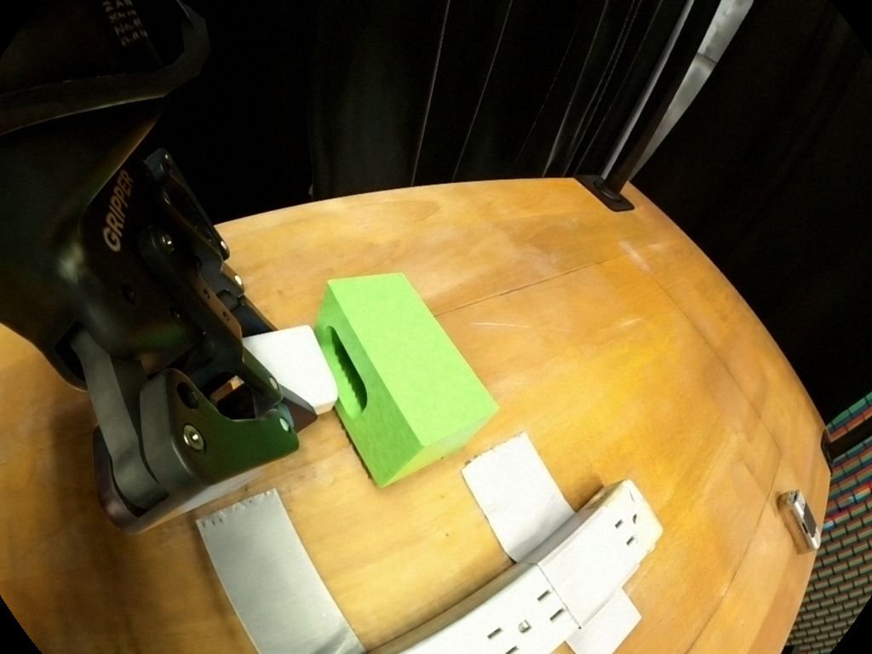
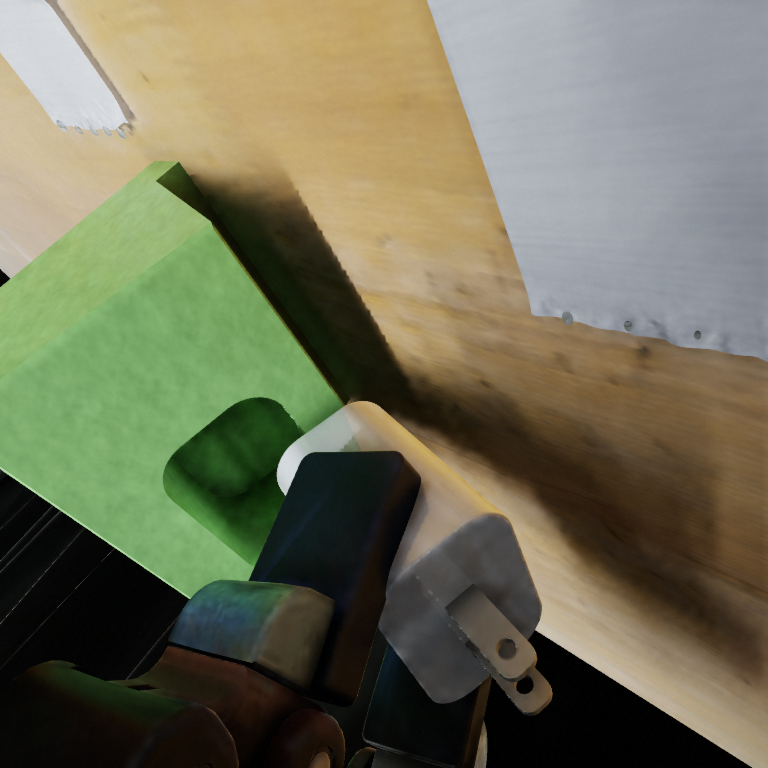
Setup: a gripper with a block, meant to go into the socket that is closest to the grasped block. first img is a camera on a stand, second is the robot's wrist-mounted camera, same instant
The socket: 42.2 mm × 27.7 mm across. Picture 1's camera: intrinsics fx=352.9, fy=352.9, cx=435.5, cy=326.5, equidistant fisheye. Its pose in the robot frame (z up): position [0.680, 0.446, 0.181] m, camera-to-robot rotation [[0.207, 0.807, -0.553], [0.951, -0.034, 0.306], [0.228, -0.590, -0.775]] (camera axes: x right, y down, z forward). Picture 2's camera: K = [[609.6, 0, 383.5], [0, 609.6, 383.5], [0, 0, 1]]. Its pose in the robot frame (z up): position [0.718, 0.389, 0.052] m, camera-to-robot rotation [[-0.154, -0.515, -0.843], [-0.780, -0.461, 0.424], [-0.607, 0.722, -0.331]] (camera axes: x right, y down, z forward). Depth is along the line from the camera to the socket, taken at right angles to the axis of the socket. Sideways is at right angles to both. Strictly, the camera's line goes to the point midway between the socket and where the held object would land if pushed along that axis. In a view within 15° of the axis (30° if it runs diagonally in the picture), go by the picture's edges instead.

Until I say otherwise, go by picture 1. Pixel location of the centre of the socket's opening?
[341, 373]
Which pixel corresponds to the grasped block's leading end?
[317, 368]
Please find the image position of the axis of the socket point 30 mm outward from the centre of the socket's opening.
[278, 389]
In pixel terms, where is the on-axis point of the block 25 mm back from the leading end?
[269, 380]
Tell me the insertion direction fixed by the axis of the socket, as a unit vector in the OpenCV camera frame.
[0.74, -0.17, 0.66]
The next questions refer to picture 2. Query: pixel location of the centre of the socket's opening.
[265, 488]
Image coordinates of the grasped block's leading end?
[356, 486]
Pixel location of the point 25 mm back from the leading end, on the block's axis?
[417, 556]
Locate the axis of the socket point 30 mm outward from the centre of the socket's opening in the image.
[327, 584]
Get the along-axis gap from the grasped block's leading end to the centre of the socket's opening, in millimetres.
3.3 mm
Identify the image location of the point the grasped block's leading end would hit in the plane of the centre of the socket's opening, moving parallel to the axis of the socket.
[349, 479]
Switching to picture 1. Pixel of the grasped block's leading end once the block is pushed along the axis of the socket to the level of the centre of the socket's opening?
[322, 366]
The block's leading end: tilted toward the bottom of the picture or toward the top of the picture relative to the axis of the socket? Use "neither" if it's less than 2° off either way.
neither
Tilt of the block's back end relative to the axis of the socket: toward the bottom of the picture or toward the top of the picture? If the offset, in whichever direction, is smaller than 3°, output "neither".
neither
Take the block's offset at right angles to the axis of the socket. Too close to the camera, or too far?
Too far.
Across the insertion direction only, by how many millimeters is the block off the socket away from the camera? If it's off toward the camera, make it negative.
+19.7 mm
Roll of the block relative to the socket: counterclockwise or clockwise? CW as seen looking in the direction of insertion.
Clockwise
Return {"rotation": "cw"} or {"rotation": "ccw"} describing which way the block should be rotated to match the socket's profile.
{"rotation": "ccw"}
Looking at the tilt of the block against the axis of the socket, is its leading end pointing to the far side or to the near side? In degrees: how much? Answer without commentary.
0°
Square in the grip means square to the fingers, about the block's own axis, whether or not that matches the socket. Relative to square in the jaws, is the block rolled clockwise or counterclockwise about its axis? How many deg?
Clockwise, 9°
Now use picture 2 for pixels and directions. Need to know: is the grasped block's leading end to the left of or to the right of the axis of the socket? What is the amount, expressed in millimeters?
Right, 15.6 mm
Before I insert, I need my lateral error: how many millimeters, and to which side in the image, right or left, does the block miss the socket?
15.6 mm, right
